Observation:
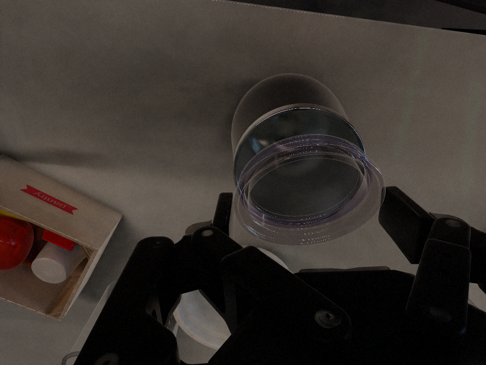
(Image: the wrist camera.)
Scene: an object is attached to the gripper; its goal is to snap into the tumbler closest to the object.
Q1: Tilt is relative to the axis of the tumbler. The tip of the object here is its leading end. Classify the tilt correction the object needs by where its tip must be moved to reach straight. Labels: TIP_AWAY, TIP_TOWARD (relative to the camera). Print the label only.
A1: TIP_AWAY

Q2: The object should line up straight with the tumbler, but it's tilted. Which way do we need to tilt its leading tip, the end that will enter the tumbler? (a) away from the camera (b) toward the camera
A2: a

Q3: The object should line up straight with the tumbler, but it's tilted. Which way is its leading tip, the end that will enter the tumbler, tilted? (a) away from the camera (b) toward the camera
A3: b
